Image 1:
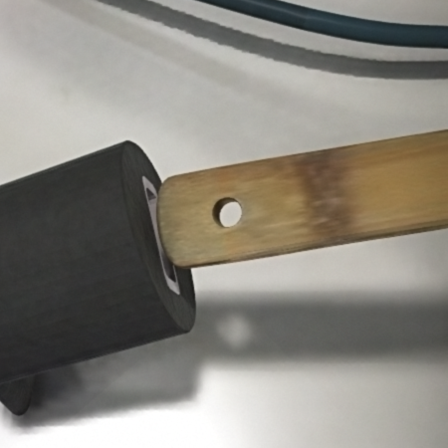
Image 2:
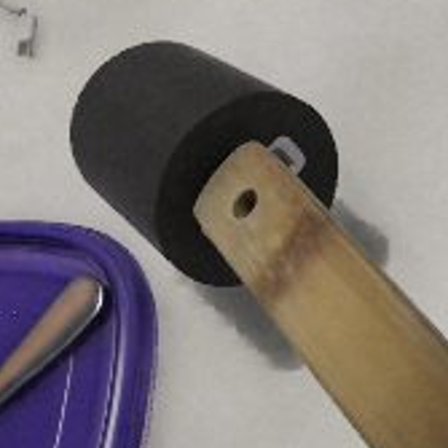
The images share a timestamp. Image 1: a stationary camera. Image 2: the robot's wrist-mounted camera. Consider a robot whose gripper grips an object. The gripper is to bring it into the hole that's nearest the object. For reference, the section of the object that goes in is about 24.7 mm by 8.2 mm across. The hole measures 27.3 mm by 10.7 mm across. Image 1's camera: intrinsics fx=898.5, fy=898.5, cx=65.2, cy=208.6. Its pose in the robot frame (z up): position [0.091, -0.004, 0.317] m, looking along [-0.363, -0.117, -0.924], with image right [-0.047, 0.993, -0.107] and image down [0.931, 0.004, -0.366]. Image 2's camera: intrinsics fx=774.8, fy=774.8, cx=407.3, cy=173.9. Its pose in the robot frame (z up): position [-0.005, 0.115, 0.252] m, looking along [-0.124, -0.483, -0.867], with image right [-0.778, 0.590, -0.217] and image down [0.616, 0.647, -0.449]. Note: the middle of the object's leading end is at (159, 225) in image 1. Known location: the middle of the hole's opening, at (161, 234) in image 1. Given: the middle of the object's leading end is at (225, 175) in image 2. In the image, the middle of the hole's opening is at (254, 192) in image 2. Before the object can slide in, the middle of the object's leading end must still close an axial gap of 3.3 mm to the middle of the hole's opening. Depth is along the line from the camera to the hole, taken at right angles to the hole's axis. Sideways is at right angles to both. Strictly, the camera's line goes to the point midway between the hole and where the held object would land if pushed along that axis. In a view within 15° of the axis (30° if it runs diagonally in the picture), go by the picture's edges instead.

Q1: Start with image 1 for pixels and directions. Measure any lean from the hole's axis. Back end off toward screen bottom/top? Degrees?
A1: Toward screen bottom, 8.3°

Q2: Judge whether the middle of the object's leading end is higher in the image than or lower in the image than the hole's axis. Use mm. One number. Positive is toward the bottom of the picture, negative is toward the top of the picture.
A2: -2.4

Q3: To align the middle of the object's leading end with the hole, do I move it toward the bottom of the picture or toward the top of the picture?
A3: down

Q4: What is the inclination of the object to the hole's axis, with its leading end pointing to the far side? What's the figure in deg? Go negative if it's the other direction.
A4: 2.9

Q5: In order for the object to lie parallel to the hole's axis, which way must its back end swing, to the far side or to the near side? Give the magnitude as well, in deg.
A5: 2.9 deg to the far side

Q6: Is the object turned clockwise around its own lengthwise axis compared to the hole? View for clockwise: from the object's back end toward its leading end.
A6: no

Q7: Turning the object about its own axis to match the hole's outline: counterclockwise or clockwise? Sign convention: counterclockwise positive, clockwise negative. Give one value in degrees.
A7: -10.3

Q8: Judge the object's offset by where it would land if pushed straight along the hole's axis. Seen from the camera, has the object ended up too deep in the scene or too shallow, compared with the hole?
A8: Too shallow

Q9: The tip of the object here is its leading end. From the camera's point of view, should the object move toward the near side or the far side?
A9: Toward the far side.

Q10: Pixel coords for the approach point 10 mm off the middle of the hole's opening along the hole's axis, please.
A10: (194, 224)

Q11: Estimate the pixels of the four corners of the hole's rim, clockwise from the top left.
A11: (144, 185), (156, 196), (177, 284), (165, 275)

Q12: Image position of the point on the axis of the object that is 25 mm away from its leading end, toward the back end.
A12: (252, 211)

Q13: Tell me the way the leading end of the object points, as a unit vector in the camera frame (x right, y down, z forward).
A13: [-0.92, 0.16, 0.36]

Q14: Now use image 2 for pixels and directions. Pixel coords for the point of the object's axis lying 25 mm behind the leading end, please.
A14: (266, 223)

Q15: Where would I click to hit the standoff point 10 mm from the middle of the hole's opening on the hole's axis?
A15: (274, 206)

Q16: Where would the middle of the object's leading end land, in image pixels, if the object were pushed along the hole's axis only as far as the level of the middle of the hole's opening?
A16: (219, 170)

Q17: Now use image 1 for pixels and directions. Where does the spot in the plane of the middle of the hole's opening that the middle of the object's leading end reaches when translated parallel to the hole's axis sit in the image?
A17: (147, 229)
